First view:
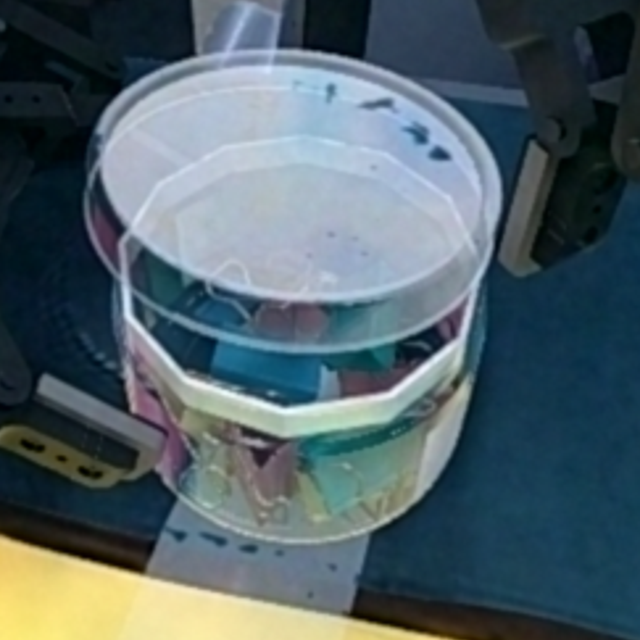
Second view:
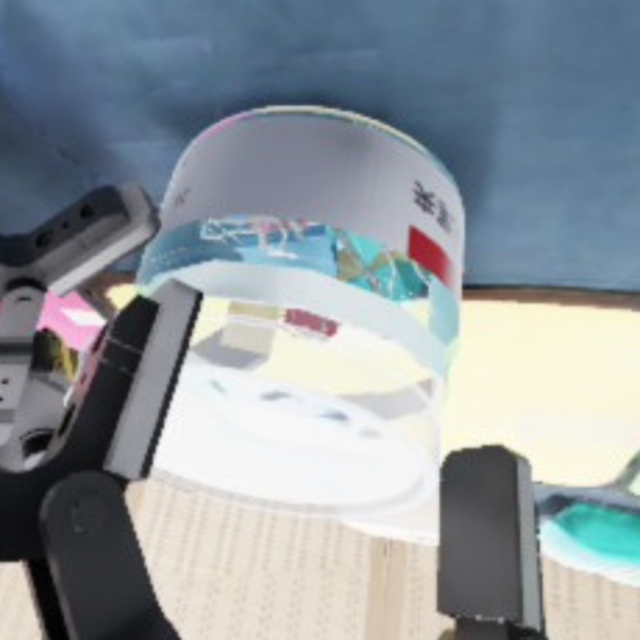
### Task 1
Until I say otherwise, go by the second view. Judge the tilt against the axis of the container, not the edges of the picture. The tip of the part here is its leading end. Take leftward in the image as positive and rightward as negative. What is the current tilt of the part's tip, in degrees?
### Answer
2°
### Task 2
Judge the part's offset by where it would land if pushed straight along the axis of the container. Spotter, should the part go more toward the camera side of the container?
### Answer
No
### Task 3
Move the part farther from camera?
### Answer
Yes
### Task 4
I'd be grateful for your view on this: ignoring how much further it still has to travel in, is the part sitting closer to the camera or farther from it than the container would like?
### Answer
closer
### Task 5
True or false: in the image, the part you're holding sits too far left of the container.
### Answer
True
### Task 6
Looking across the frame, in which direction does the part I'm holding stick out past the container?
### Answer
To the left.
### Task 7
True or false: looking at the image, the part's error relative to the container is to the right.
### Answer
False
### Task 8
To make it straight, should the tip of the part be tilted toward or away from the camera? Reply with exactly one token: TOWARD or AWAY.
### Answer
TOWARD
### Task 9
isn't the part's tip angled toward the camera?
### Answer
no
